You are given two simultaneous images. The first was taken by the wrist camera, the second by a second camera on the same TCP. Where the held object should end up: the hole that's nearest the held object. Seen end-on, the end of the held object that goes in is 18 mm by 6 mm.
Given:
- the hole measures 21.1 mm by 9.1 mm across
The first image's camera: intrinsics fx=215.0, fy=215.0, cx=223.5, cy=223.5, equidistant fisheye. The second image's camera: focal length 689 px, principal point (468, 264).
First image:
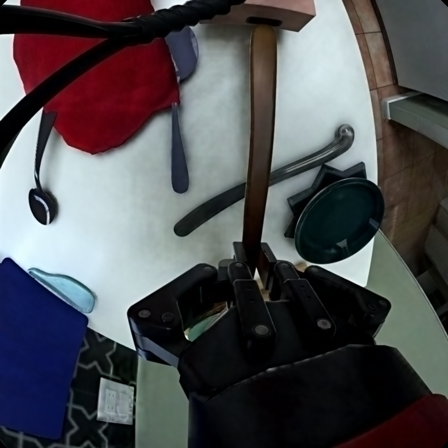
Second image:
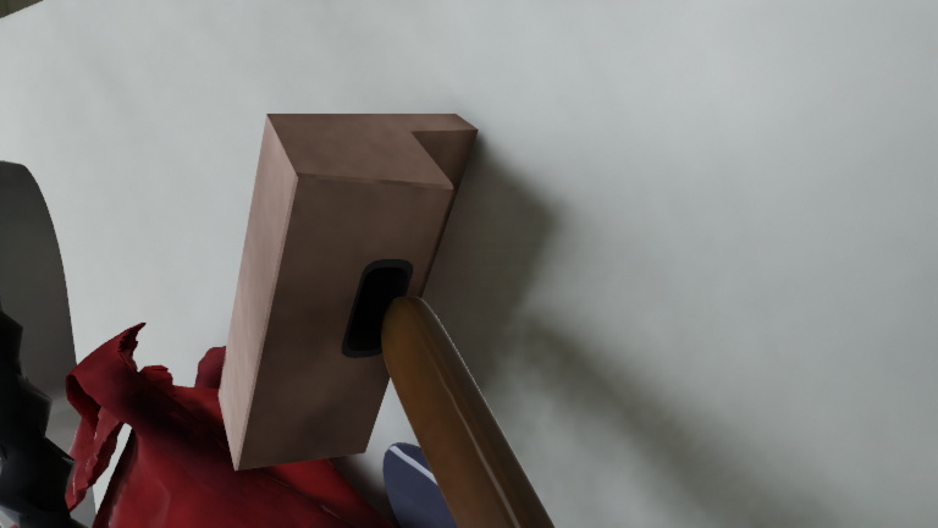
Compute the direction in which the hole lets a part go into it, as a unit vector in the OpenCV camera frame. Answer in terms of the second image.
[-0.41, -0.57, 0.71]
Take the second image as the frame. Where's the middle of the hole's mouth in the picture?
(376, 310)
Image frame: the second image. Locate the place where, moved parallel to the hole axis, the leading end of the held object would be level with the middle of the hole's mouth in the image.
(393, 307)
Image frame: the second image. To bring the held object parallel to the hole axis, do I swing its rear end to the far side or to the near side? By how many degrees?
3° to the near side
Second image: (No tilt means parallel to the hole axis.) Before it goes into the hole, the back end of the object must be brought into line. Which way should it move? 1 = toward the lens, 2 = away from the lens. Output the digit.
1
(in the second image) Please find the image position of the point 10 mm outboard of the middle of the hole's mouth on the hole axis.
(393, 343)
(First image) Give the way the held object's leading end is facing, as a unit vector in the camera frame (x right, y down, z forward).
[0.05, -0.92, -0.39]
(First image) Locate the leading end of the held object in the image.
(264, 24)
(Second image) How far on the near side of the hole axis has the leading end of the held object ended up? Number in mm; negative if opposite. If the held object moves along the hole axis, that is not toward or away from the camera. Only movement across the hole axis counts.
-1.3
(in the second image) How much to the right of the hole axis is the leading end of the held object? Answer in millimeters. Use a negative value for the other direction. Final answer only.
3.3
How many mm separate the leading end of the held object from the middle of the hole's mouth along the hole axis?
1.0 mm
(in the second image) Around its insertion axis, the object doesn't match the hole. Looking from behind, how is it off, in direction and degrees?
Counter-clockwise by 2°
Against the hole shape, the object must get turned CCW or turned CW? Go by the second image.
CW
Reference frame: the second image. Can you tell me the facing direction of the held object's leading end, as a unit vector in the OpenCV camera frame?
[-0.40, -0.63, 0.67]
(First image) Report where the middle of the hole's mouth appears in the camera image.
(264, 21)
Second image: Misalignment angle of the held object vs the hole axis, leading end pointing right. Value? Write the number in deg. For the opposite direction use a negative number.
2
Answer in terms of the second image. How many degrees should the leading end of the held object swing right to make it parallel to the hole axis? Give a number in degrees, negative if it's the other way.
-2
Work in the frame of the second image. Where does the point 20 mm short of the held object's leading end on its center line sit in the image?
(431, 385)
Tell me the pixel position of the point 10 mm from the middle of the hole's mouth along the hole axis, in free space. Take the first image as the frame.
(264, 32)
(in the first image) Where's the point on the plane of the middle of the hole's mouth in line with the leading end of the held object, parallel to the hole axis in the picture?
(264, 23)
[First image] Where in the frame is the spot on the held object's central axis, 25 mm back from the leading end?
(263, 53)
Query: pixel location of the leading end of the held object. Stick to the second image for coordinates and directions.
(395, 310)
